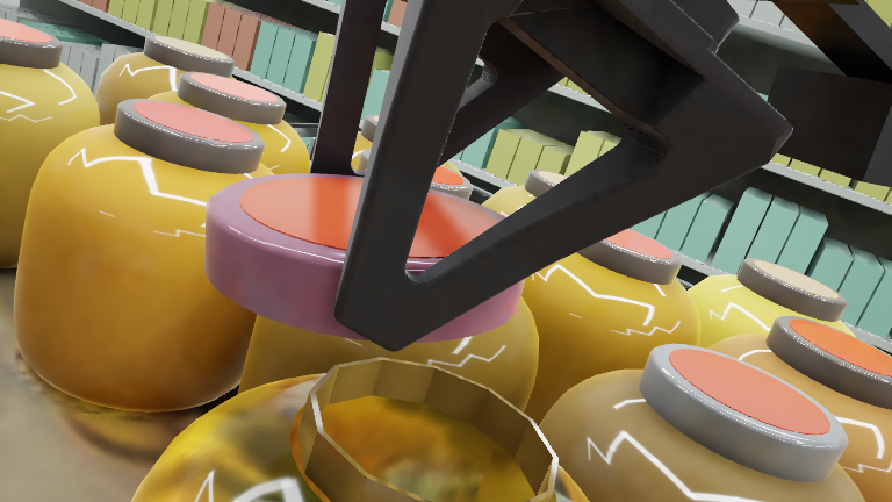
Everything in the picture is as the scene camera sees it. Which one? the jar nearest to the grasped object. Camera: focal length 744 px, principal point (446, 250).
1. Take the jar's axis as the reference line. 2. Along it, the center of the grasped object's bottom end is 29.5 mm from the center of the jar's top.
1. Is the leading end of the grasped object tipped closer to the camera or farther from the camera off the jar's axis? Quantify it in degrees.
1° farther

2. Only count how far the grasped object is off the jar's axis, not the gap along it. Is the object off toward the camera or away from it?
away

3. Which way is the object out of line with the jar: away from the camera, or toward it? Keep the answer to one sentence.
It is out of line away from the camera.

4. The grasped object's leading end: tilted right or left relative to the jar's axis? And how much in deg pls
9° right

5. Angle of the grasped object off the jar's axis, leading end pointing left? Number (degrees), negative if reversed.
-9

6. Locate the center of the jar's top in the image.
(436, 425)

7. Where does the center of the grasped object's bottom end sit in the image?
(366, 273)

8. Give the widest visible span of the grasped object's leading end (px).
317

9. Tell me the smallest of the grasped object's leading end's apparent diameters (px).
111

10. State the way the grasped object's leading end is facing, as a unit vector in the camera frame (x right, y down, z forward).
[-0.16, 0.94, 0.30]

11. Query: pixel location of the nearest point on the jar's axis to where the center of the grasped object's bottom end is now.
(476, 316)

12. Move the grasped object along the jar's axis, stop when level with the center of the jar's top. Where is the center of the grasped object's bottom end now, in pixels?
(333, 381)
